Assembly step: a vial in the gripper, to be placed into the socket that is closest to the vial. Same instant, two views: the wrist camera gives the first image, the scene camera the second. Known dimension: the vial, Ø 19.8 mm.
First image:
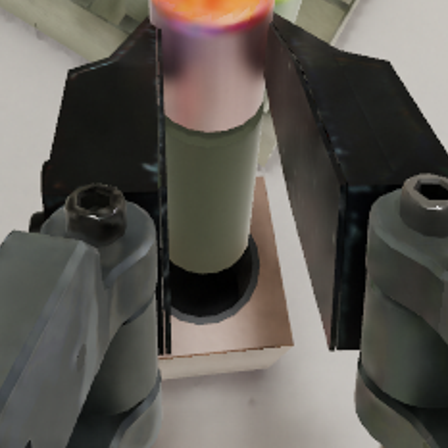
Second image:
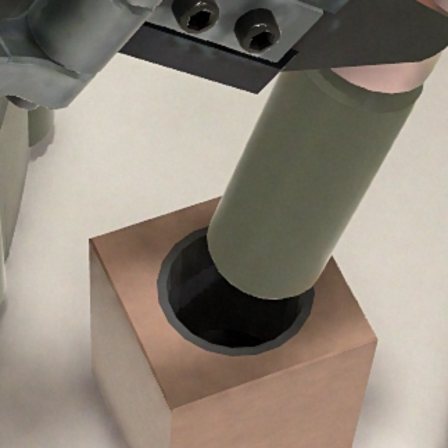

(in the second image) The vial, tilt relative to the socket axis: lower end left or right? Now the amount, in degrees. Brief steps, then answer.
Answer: Lower end at (261, 256)
30 mm back along its center line: (322, 137)
If it were straight, that would be at (275, 147)
The difference has a component of 46.0 px right
At about 6.6 px/mm, that's 46.0 / 6.6 = 7.0 mm
Its rear end leans asin(7.0 / 30) = 13° that way, so its lower end points left
Answer: left, 13°
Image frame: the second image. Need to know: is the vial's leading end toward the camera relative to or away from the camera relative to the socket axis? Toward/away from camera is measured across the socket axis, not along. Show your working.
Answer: The second image: lower end at (261, 256), socket at (235, 288)
The first image: lower end at (202, 234), socket at (200, 261)
Let g be the gap along the axis, d the offset away from the second image's camera, and s the offset to the right in the second image
s ≈ 3.6 mm
In the second image it looks 5.6 mm out along the axis: 0.53 g + 0.84 d - 0.01 s = 5.6
In the first image it looks -0.9 mm across the axis (right is positive): -0.99 d + 0.15 s = -0.9
Solving: g = 8.3 mm, d = 1.5 mm
Answer: away
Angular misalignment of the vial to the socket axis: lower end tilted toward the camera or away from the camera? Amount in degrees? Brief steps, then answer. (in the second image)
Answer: Lower end at (261, 256)
30 mm back along its center line: (322, 137)
If it were straight, that would be at (275, 147)
The difference has a component of 20.6 px away from the camera
At about 5.32 px/mm, that's 20.6 / 5.32 = 3.9 mm
Its rear end leans asin(3.9 / 30) = 7° that way, so its lower end points toward the camera
Answer: toward, 7°
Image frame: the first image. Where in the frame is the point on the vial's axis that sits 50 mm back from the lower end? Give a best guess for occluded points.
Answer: (208, 89)
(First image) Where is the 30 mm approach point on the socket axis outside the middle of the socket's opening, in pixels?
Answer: (208, 227)
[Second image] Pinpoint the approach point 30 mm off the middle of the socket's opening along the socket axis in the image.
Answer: (247, 184)
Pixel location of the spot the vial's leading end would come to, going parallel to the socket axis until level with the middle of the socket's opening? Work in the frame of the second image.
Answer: (257, 283)
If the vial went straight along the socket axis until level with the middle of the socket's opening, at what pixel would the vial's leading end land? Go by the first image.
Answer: (200, 243)
